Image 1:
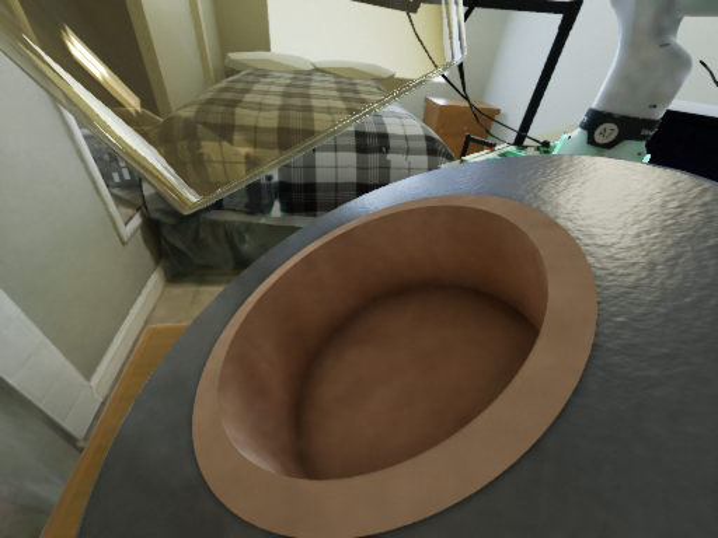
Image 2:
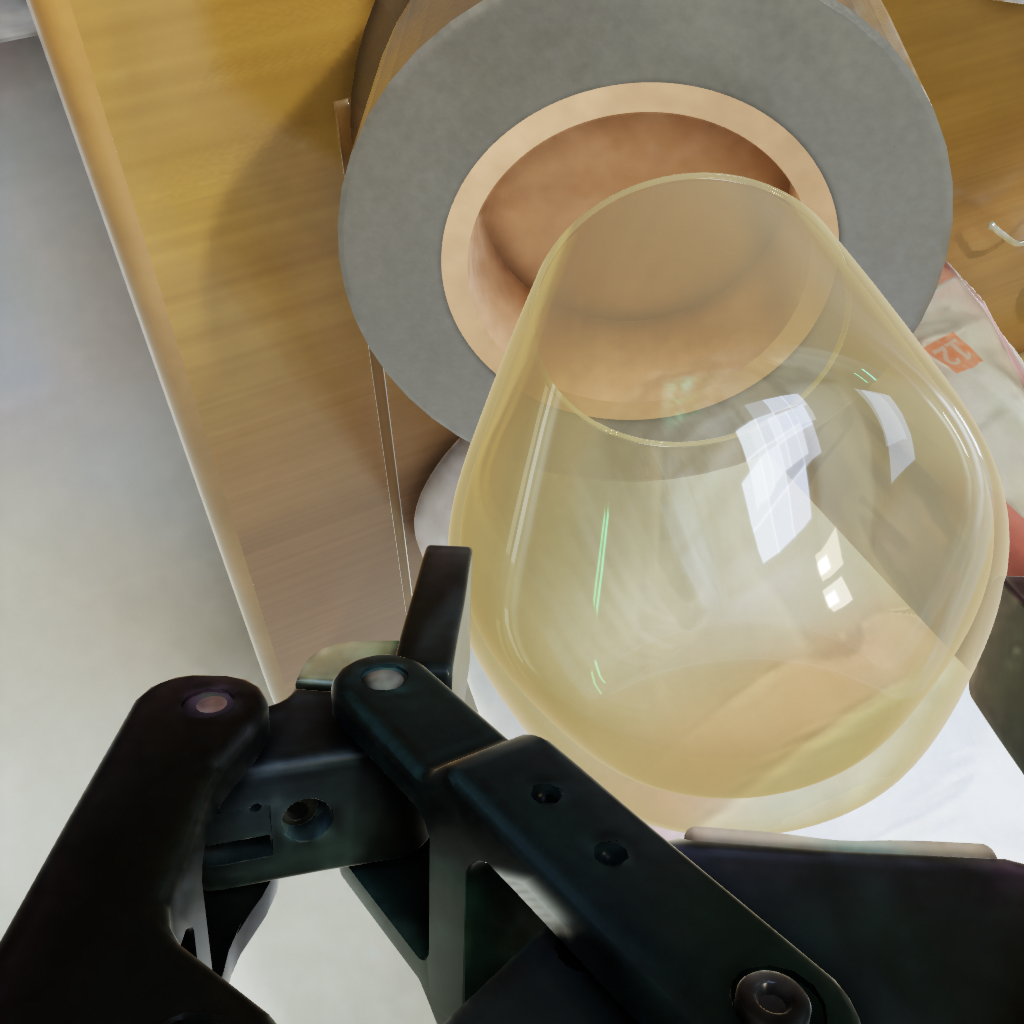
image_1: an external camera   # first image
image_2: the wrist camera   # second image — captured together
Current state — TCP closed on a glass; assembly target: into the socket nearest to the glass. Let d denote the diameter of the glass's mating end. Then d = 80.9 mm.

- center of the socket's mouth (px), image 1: (358, 292)
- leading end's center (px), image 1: (318, 139)
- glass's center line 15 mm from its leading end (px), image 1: (284, 71)
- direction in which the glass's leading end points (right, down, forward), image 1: [0.44, 0.79, 0.44]
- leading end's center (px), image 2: (686, 322)
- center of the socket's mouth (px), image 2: (636, 274)
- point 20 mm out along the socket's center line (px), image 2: (638, 323)
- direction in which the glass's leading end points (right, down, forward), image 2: [0.05, -0.69, 0.73]
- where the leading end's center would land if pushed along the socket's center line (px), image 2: (677, 230)
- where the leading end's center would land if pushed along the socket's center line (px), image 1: (378, 256)

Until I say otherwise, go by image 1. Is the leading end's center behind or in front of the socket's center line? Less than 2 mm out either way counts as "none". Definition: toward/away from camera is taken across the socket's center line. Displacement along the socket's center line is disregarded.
behind

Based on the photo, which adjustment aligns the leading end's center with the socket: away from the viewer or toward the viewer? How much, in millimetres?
12.1 mm toward

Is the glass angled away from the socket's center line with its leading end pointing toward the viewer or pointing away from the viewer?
toward

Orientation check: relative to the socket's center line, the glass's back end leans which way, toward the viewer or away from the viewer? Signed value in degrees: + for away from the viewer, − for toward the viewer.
4

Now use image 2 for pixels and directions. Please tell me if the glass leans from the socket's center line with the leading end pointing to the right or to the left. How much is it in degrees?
1° left
